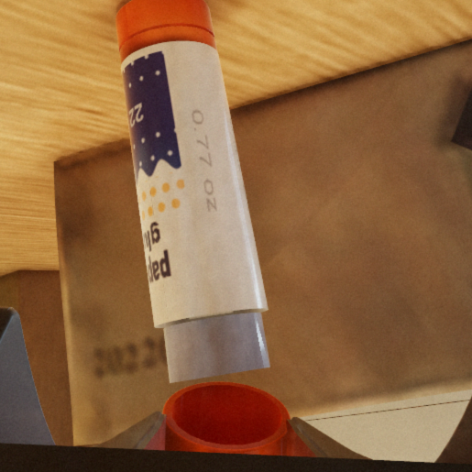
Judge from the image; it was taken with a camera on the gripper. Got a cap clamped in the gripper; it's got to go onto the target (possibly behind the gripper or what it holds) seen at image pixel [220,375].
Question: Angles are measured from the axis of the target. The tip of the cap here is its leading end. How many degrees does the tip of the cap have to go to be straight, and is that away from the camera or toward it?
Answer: 26.5°, away from the camera
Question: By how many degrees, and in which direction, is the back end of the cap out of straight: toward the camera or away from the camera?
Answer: 26.5°, away from the camera
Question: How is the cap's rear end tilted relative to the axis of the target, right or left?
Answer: left
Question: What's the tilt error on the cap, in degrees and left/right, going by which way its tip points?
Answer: 10.8° right
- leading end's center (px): [226, 412]
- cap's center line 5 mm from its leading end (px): [225, 436]
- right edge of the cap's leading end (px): [290, 414]
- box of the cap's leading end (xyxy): [163, 381, 290, 450]
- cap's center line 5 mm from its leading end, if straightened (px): [230, 439]
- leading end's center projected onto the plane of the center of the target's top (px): [221, 374]
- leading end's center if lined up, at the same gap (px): [225, 412]
